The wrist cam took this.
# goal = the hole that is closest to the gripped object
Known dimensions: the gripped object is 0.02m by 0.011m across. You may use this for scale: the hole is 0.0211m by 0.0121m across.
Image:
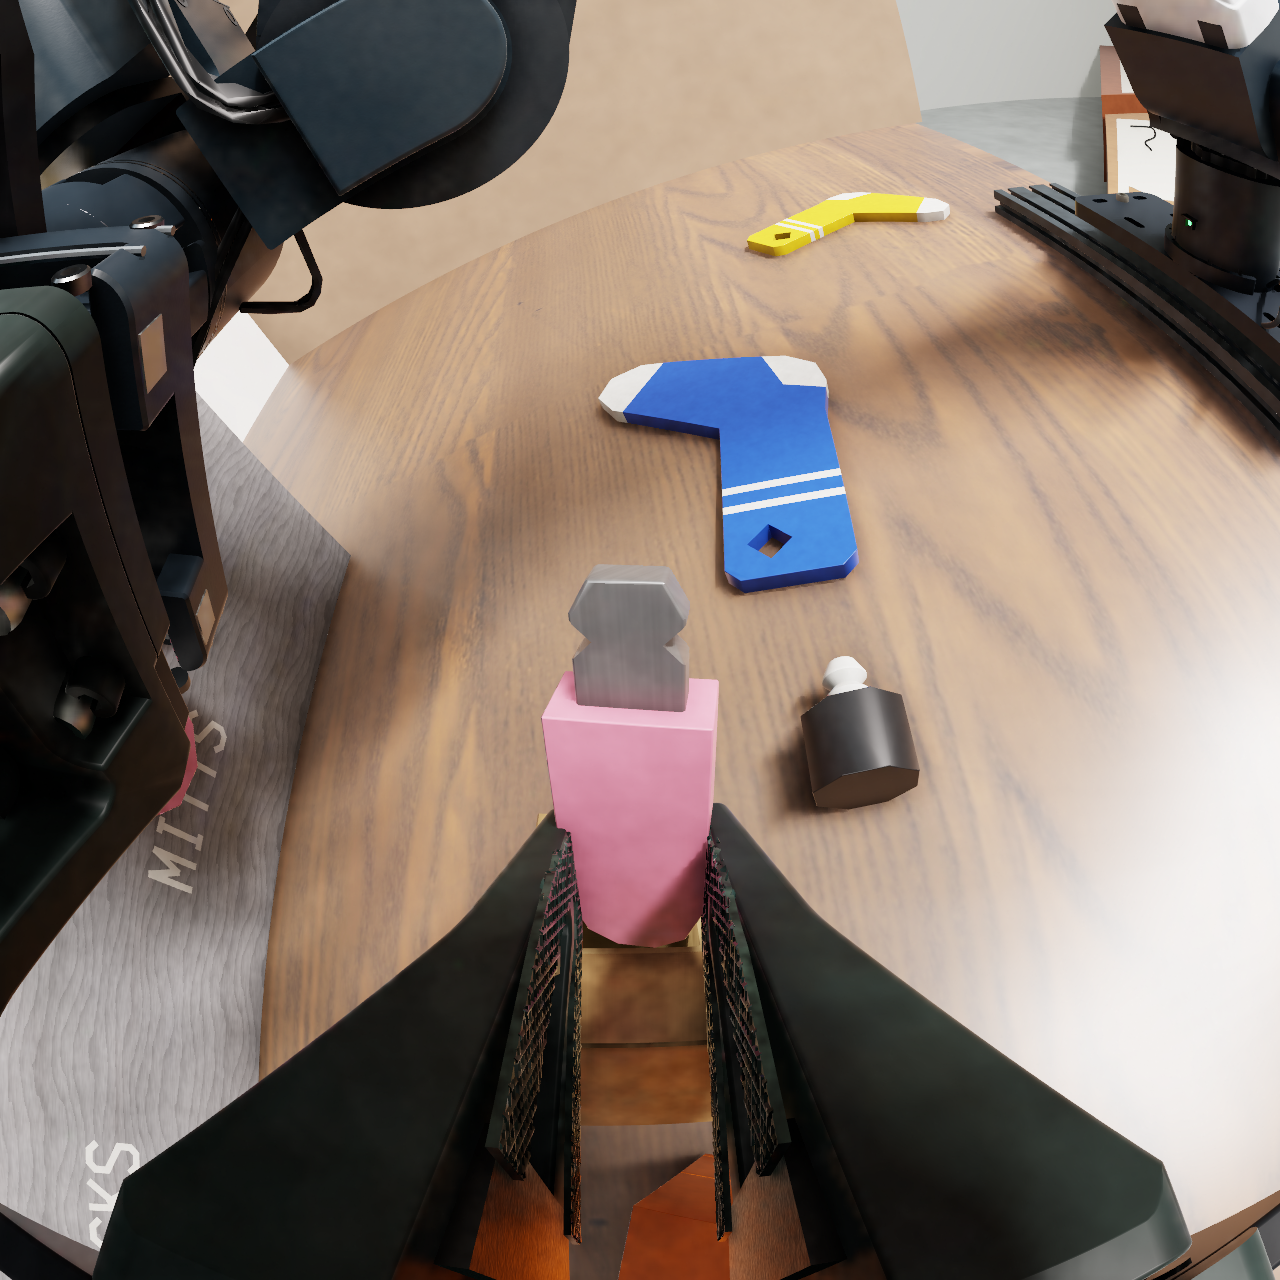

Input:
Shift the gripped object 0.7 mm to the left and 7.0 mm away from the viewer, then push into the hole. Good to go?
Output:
Not yet. Tilt the gripped object's tail end 3 degrees to the right and 6 degrees away from the viewer, pivoting on its leading end. Twist it 12 degrees anticlockwise, as seen from its tail end. Then make that move, and push it straight in.
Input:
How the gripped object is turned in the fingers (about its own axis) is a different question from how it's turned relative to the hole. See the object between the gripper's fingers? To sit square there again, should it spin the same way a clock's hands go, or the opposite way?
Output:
It should spin the opposite way to a clock's hands, by 10°.
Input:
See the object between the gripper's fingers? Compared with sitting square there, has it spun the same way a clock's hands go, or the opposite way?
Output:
It has spun the same way as a clock's hands, by 10°.
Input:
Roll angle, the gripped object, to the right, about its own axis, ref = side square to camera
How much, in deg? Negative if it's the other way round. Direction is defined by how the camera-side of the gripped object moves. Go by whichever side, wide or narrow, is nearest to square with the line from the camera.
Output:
-11
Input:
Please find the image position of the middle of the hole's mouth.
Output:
(637, 922)
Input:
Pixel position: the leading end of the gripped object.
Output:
(642, 919)
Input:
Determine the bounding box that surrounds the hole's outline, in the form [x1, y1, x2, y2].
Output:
[577, 898, 700, 948]
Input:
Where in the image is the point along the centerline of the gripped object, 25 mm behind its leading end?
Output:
(637, 808)
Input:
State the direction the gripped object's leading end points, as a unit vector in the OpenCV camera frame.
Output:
[0.03, 0.89, 0.46]
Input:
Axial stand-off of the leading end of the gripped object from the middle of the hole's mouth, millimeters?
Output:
8.5 mm
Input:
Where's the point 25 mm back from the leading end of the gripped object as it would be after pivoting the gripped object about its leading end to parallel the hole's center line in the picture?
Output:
(647, 797)
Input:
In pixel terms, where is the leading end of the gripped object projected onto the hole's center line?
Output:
(638, 890)
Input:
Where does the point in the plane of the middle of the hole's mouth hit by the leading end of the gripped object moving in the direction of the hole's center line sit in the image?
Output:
(640, 952)
